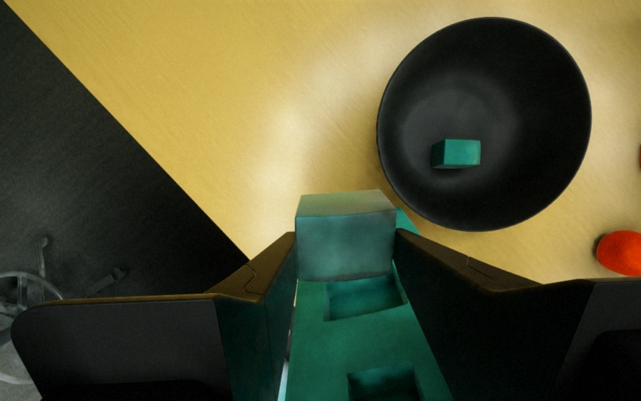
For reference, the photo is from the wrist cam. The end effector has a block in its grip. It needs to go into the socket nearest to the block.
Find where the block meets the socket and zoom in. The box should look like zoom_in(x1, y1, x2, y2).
zoom_in(150, 51, 500, 401)
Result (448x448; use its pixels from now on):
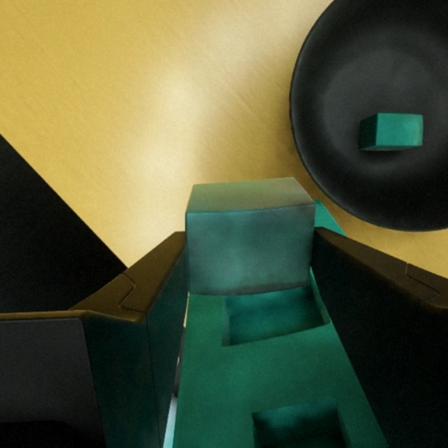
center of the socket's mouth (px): (270, 305)
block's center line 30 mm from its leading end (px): (244, 192)
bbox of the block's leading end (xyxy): [190, 246, 311, 299]
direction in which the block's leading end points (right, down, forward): [0.04, 0.95, 0.31]
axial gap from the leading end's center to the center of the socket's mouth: 3.54 cm
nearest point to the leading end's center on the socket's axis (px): (254, 238)
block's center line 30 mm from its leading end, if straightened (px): (227, 195)
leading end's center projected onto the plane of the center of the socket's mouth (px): (263, 342)
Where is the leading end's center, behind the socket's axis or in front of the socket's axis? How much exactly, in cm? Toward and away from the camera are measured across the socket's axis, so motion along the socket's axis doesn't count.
in front, 2.11 cm
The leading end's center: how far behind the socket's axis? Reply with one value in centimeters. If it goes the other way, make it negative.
-2.11
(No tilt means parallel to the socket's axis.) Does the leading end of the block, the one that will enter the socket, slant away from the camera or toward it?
toward
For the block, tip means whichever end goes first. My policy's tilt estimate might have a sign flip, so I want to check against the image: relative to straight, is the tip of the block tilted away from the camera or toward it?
The tip is tilted toward the camera.
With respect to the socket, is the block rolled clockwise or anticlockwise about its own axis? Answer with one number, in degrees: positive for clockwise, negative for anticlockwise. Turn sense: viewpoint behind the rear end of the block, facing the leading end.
-1
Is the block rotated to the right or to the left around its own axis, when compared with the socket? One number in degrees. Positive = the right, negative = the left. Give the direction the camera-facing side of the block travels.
1
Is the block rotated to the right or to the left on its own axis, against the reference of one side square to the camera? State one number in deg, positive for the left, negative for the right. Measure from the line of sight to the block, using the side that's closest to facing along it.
-5
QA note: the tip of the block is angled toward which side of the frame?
Left
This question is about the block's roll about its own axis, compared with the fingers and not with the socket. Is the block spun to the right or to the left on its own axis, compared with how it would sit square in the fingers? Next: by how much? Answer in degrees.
left, 1 degree
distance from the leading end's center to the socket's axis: 2.21 cm
